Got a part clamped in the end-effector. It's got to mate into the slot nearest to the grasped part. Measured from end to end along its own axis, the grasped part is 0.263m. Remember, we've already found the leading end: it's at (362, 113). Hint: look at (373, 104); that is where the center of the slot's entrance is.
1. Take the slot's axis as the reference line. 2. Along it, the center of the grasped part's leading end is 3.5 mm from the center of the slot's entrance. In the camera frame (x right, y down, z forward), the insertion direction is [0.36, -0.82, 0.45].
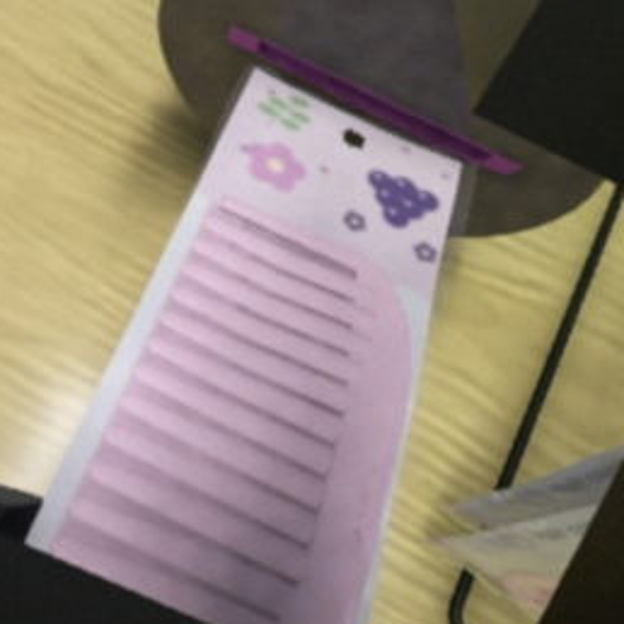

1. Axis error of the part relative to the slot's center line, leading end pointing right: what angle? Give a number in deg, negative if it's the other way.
-3
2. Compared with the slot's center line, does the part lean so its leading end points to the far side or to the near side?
far side
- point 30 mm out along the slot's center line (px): (334, 198)
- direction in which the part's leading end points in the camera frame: [0.25, -0.66, 0.71]
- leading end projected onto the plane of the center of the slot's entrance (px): (367, 102)
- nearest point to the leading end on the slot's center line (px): (368, 115)
